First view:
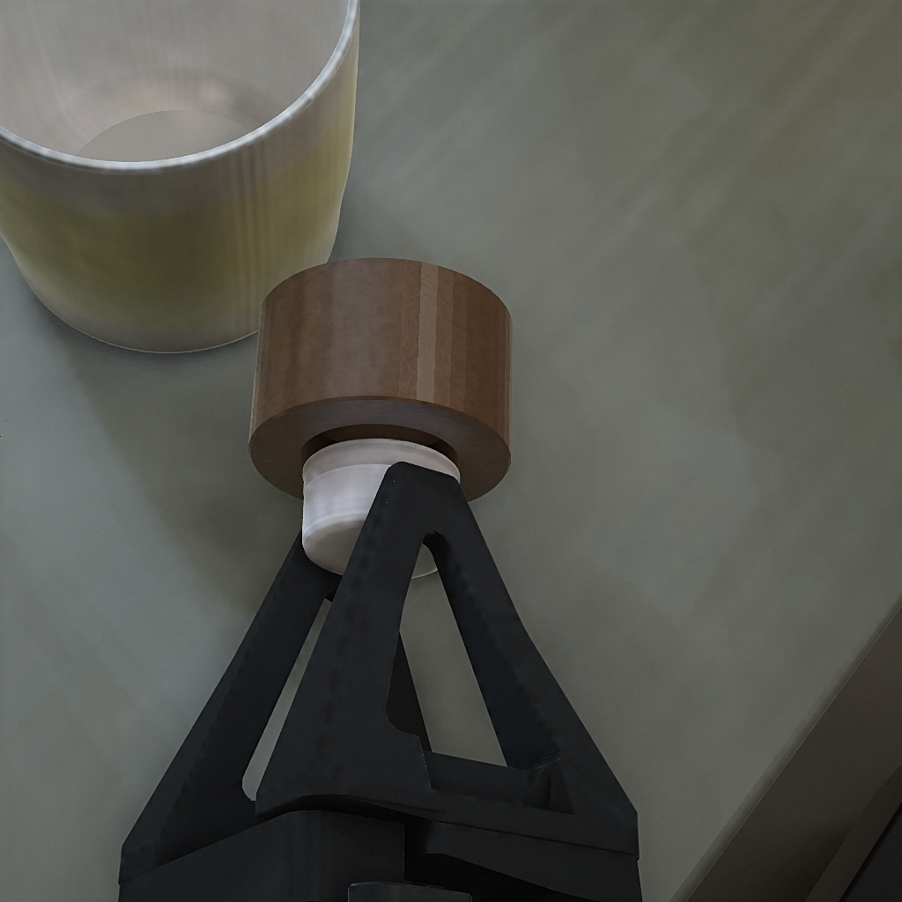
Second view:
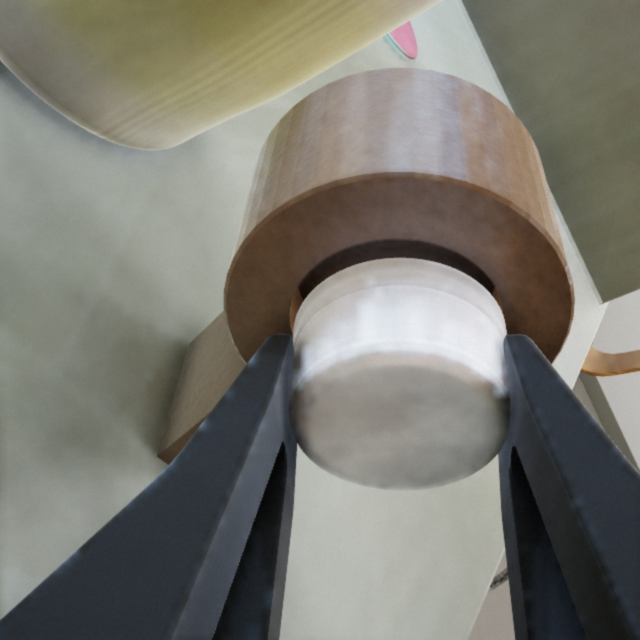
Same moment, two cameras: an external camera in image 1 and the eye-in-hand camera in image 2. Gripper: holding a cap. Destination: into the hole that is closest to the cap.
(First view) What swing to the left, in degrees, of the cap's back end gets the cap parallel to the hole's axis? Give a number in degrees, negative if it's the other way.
0

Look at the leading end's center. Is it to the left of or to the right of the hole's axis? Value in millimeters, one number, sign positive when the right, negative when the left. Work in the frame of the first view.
1
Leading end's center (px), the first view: (381, 473)
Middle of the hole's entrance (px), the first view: (379, 460)
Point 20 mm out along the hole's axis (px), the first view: (375, 552)
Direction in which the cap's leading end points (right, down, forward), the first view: [0.03, -0.89, 0.45]
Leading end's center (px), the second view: (398, 338)
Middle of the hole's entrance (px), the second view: (394, 323)
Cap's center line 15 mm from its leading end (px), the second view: (398, 416)
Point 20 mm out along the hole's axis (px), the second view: (394, 427)
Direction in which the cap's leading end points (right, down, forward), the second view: [0.07, -0.68, 0.73]
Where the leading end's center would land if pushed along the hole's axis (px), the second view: (398, 325)
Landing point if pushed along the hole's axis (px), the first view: (382, 460)

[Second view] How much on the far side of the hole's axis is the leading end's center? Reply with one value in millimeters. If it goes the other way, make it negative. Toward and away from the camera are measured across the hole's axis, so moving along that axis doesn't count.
0

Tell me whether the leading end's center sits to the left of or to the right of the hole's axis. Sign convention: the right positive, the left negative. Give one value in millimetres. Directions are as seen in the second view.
1
